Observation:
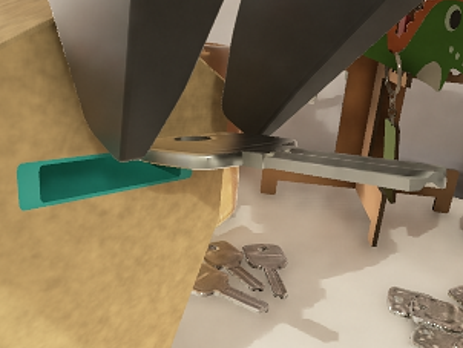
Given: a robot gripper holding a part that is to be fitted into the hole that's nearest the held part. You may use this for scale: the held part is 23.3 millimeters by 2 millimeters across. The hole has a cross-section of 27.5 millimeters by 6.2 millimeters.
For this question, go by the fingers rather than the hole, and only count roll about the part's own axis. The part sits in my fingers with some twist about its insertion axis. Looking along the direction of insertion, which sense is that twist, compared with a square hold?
Clockwise

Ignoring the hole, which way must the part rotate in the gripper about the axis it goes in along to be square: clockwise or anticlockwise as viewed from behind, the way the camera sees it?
anticlockwise

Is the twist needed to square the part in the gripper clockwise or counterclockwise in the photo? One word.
counterclockwise

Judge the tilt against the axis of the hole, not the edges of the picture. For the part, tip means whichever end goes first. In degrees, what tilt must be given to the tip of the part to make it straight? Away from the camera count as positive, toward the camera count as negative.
-5°

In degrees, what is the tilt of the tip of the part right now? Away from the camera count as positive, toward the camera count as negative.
+5°

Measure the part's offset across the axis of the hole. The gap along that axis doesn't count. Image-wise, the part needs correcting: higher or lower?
Lower

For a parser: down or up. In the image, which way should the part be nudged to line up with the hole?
down

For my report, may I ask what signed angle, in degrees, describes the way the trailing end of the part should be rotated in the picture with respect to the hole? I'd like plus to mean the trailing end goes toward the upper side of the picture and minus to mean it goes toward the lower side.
-7°

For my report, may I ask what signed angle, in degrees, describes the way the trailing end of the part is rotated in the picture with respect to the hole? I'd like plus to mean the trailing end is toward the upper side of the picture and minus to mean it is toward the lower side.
+7°

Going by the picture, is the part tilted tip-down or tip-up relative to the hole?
tip-down

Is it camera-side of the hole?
No.
